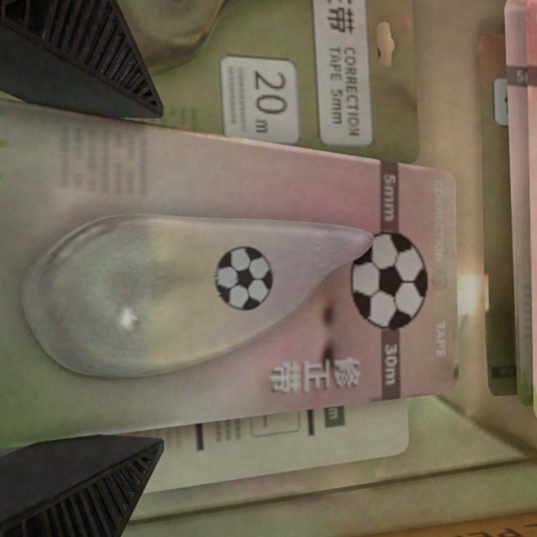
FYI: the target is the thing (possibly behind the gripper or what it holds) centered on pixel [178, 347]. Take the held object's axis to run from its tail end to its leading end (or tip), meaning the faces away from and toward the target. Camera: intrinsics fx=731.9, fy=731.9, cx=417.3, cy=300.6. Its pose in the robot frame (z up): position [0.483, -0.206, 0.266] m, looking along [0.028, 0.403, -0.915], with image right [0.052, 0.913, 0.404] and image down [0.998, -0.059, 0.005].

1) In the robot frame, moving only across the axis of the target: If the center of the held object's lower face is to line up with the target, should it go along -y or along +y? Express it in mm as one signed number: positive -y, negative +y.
18.8
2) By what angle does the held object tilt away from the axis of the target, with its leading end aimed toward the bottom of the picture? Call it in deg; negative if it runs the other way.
-1
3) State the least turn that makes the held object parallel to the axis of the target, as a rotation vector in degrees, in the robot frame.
[18, -2, 0]
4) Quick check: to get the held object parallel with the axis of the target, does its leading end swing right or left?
right
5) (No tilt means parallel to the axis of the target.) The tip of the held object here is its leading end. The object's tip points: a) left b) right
a
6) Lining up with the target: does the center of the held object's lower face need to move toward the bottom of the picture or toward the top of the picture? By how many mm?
22.0 mm down
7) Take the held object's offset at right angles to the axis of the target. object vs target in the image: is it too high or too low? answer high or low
high
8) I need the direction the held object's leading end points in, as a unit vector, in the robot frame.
[-0.04, -0.32, -0.95]
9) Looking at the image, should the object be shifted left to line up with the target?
Yes
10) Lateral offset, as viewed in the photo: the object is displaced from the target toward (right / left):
Right
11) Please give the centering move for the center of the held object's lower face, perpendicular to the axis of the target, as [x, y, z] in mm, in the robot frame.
[20.9, -18.8, 0.0]
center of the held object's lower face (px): (255, 278)
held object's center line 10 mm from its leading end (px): (273, 278)
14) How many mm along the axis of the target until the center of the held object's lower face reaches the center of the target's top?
Hard to tell when looking along the axis: probably 20 to 46 mm. A look from the side would help.
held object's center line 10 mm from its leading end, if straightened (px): (262, 278)
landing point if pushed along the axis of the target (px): (232, 281)
